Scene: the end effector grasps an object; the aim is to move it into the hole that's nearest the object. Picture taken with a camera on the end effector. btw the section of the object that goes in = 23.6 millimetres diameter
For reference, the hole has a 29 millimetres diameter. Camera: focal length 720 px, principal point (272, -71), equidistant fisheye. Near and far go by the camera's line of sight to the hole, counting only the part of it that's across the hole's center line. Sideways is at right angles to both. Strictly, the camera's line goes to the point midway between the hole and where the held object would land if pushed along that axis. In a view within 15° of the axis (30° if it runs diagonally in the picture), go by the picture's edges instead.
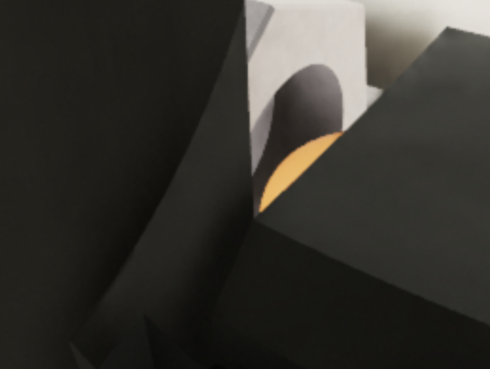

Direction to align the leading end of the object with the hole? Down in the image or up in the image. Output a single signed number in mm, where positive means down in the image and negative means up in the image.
-3.5
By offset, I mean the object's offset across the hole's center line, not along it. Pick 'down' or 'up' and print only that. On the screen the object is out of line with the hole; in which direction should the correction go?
up
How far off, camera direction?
12.8 mm too close to the camera.
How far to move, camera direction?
12.8 mm away from the camera.
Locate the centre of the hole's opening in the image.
(291, 167)
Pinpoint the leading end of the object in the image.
(273, 190)
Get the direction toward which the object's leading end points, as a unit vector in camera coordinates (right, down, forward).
[-0.85, -0.17, 0.51]
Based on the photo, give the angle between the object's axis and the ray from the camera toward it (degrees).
66
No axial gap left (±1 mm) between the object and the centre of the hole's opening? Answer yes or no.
No
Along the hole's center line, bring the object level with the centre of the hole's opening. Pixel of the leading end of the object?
(239, 176)
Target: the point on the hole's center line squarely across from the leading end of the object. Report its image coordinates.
(322, 179)
